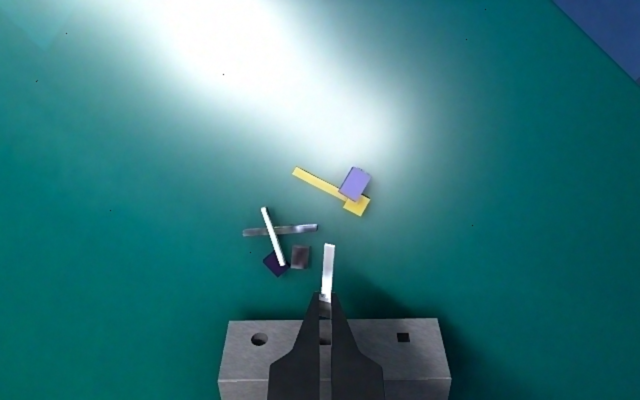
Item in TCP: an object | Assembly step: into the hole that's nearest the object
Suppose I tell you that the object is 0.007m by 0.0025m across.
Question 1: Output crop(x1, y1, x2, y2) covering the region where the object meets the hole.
crop(270, 230, 410, 370)
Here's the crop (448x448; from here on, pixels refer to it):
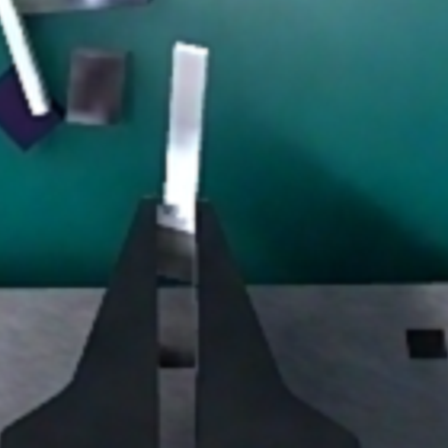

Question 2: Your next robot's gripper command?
Tilt the object's tail end 4° left, pivoting on its leading end. Roll it 16° counterclockwise, as seen from its tail end. Shift the object 2.0 mm right. Then slide it straight in.

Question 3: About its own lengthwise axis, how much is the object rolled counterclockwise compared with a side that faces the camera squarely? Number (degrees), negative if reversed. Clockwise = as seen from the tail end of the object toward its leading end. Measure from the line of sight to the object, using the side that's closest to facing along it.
-13

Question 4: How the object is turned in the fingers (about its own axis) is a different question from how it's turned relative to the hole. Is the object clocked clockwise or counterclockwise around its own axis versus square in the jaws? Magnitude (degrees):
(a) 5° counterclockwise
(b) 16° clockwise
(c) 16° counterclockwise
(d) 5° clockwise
b

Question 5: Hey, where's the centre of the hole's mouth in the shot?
[196, 346]

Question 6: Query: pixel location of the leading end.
[174, 268]

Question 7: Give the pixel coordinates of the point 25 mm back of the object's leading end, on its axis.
[187, 79]

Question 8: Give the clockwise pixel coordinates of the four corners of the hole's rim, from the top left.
[147, 326], [243, 324], [245, 367], [146, 368]

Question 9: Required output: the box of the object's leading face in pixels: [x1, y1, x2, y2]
[137, 251, 211, 286]

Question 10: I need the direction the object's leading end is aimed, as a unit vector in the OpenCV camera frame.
[-0.04, 0.82, 0.58]

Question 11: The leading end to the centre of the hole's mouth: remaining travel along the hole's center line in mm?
12.0 mm

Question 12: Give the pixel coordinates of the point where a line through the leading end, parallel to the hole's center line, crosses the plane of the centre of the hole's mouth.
[176, 349]
